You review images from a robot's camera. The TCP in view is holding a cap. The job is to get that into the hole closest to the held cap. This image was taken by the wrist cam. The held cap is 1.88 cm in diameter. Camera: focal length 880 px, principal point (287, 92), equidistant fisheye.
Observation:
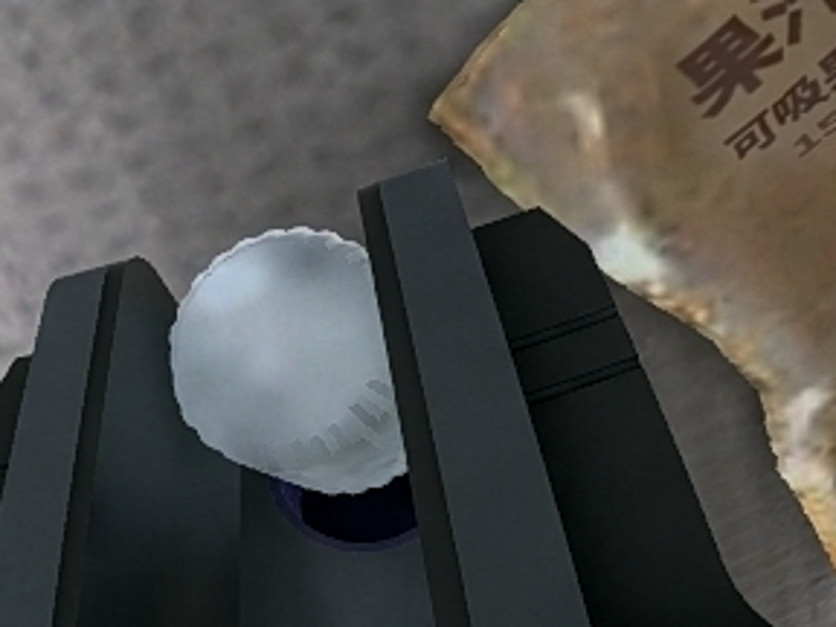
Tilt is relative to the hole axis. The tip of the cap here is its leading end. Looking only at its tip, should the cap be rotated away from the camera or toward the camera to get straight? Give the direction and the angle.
Toward the camera, 11.3°

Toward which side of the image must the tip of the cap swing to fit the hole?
Left
